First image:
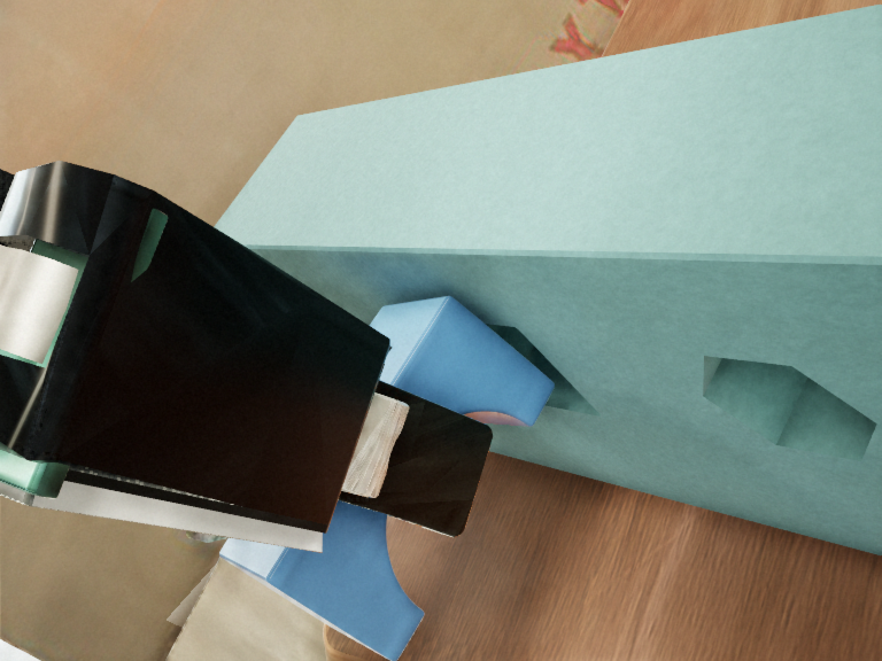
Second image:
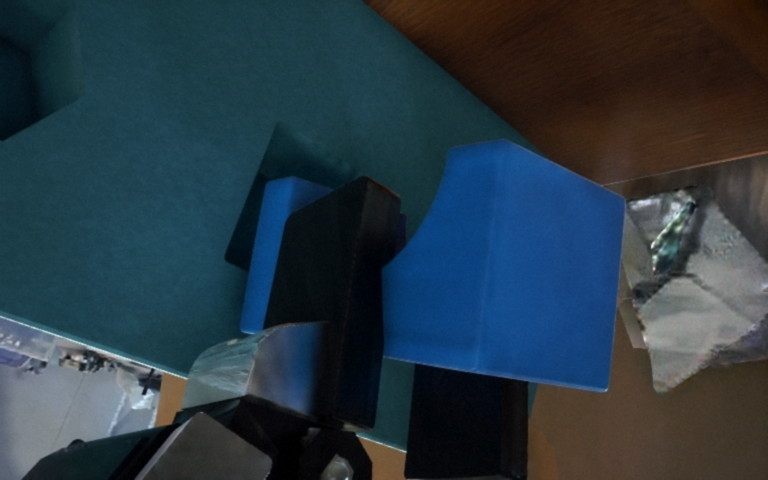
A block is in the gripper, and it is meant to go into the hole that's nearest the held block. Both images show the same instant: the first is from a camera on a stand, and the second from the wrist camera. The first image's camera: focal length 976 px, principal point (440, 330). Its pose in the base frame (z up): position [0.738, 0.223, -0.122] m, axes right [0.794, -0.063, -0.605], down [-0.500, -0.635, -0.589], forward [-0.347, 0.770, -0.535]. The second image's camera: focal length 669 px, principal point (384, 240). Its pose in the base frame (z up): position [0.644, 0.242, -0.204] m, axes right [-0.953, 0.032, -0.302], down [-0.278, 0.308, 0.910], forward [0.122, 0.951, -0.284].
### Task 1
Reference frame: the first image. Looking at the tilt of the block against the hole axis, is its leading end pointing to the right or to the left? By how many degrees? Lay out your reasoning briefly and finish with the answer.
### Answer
Leading end at (467, 342)
50 mm back along its center line: (335, 559)
If it were straight, that would be at (334, 559)
The difference has a component of 1.0 px to the right
At about 5.37 px/mm, that's 1.0 / 5.37 = 0.2 mm
Its rear end leans asin(0.2 / 50) = 0° that way
Answer: 0 deg
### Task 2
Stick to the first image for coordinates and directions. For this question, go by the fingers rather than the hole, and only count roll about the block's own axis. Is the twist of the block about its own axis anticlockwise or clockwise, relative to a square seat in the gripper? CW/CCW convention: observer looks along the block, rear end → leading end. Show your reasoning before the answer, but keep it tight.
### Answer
Across its leading end, its midline runs from (414, 298) to (517, 384)
Square in the fingers, that would run from (422, 298) to (508, 383)
So it's rolled about 11° anticlockwise
Answer: anticlockwise
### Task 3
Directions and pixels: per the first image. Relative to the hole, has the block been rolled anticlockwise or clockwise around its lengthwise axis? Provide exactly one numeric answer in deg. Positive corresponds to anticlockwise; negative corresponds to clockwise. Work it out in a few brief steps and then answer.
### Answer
Across its leading end, its midline runs from (414, 298) to (517, 384)
Matched to the hole, that would run from (422, 298) to (508, 383)
So it's rolled about 11° anticlockwise
Answer: 11
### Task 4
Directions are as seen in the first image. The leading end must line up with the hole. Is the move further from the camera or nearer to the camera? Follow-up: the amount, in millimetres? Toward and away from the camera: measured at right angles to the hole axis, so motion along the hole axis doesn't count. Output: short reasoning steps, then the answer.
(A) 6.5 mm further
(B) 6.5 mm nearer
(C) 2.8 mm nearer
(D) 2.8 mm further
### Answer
The first image: leading end at (467, 342), hole at (509, 365)
The second image: leading end at (313, 269), hole at (311, 220)
Let g be the gap along the axis, d the offset away from the first image's camera, and s the offset to the right in the first image
s ≈ -9.8 mm
In the first image it looks 0.3 mm out along the axis: 0.95 g + 0.32 d + 0.01 s = 0.3
In the second image it looks -0.5 mm out along the axis: 0.55 g + 0.83 d - 0.11 s = -0.5
Solving: g = 1.4 mm, d = -2.8 mm
Answer: D
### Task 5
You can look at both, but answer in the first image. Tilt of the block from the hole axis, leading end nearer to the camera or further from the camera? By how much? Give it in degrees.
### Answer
0 deg
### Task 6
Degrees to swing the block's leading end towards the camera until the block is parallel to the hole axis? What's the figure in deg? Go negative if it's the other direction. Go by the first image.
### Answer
0
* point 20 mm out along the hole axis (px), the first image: (460, 447)
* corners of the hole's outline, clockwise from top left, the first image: (419, 316), (516, 327), (602, 416), (503, 397)
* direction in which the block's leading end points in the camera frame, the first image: [0.50, -0.80, 0.32]
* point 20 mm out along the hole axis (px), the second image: (371, 214)
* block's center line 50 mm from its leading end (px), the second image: (502, 270)
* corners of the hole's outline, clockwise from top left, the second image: (278, 118), (384, 187), (341, 315), (221, 259)
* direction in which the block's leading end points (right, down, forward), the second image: [-0.63, 0.03, 0.77]
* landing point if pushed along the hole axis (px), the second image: (309, 269)
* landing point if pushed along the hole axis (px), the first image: (470, 337)
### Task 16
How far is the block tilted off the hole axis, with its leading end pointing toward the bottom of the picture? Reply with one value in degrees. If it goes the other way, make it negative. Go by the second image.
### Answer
0
